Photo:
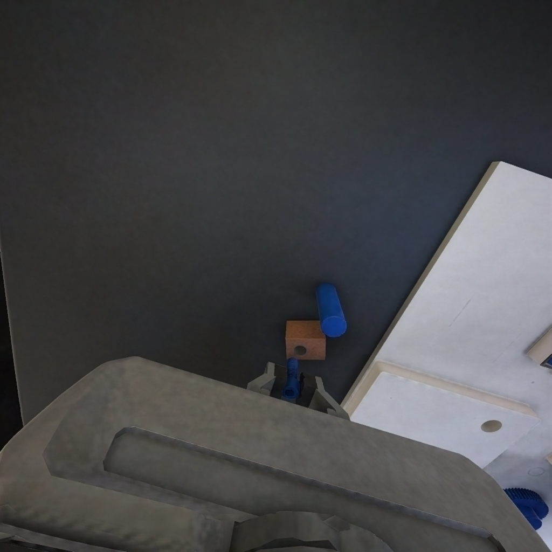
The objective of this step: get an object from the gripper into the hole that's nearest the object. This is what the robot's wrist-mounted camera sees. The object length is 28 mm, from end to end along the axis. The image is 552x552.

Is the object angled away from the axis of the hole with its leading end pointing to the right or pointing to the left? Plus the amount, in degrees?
2° right

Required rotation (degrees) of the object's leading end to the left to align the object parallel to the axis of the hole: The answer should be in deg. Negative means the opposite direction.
+2

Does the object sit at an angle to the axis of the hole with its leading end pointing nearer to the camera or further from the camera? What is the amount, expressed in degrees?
4° nearer

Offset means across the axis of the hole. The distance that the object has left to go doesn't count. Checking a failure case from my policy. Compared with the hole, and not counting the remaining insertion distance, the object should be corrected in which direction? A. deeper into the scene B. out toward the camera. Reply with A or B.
B

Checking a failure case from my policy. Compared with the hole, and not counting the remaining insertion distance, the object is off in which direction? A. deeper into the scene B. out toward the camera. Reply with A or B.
A
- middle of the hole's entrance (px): (300, 350)
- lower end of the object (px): (292, 361)
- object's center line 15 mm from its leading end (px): (291, 377)
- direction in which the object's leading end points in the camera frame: [0.11, -0.46, 0.88]
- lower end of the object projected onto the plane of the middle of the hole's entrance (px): (293, 355)
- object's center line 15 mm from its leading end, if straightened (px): (292, 376)
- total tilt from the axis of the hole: 4°
